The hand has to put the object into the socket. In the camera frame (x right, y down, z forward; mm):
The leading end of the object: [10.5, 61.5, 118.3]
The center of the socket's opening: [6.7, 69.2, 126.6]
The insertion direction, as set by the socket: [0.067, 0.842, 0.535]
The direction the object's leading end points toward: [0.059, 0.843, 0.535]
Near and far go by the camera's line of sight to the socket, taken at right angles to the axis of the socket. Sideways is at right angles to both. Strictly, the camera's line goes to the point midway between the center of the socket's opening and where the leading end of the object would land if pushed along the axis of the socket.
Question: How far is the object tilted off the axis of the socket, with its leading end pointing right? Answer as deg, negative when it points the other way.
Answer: 0
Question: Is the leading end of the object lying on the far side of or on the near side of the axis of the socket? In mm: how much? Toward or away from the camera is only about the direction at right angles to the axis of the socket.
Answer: 2.9 mm to the near side
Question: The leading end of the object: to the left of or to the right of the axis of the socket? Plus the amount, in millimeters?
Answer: 4.6 mm right
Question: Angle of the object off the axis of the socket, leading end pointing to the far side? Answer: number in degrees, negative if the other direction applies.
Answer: 0
